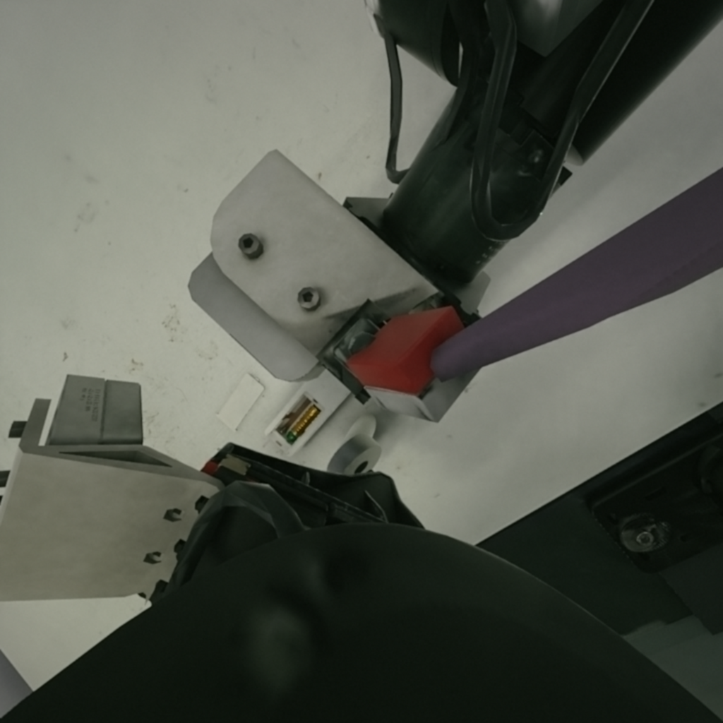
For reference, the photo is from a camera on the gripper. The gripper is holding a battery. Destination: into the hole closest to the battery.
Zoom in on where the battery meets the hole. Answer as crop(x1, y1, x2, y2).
crop(310, 420, 410, 520)
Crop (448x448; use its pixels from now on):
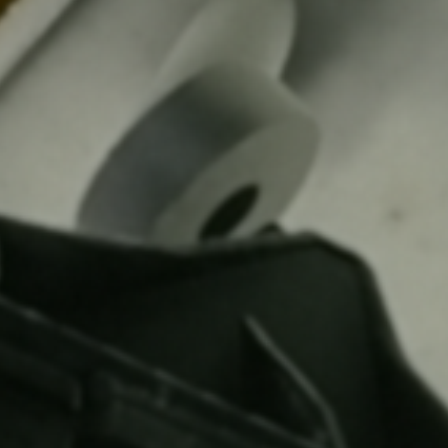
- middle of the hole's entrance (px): (228, 216)
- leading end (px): (250, 238)
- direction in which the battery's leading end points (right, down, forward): [-0.66, -0.52, 0.54]
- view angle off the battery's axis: 72 degrees
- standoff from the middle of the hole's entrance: 0.84 cm
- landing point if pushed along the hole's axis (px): (217, 200)
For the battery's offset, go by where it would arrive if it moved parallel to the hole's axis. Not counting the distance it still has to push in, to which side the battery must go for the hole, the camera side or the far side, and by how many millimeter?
To the far side, 9.0 mm.
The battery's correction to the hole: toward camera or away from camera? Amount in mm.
Away from camera, 9.0 mm.
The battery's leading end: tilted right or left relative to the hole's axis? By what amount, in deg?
1 degree left
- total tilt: 1 degree
